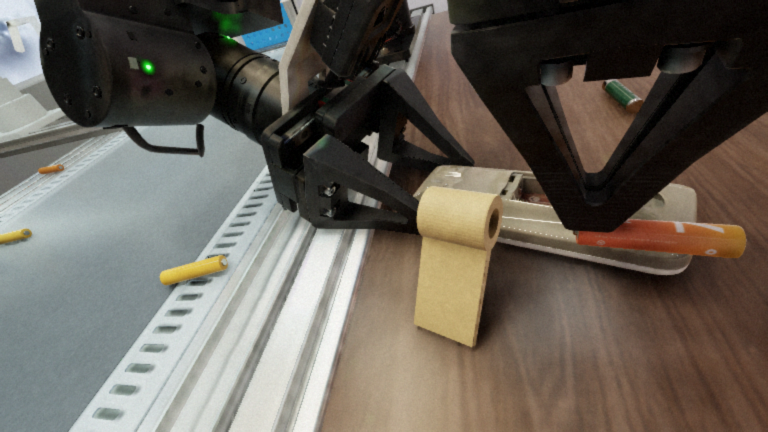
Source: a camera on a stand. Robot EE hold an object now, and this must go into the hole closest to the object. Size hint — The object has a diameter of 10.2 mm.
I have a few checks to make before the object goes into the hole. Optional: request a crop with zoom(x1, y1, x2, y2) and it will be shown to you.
zoom(420, 80, 700, 360)
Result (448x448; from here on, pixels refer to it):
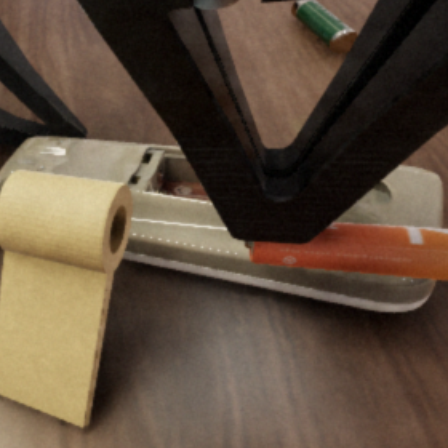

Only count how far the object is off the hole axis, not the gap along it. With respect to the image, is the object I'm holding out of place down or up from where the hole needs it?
up

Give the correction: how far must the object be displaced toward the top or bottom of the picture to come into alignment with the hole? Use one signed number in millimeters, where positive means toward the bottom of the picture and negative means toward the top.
+3 mm

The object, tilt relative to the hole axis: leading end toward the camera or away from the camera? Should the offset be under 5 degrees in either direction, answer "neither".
Toward

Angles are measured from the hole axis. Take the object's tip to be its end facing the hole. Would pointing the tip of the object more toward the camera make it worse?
Yes

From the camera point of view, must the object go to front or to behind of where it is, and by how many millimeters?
To front, 2 mm

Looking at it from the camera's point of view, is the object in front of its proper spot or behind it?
behind

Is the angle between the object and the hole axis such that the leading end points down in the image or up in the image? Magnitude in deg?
6 degrees down

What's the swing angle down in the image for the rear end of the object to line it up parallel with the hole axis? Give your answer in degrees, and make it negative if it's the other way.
6

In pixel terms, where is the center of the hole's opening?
(118, 229)

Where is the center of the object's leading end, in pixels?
(245, 239)

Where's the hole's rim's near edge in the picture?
(110, 228)

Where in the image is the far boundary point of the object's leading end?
(242, 239)

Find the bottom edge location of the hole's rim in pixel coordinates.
(113, 253)

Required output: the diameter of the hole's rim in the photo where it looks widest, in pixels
50

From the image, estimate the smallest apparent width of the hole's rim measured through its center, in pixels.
14

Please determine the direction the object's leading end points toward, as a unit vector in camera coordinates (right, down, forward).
[-0.91, -0.07, 0.40]

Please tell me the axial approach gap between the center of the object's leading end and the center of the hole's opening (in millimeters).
27

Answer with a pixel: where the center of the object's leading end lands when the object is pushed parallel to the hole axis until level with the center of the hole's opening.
(122, 218)

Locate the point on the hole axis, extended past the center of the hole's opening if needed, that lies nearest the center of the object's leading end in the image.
(242, 251)

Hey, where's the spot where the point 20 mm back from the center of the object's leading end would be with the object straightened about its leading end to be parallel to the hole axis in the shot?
(356, 258)

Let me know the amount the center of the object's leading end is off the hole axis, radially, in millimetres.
4
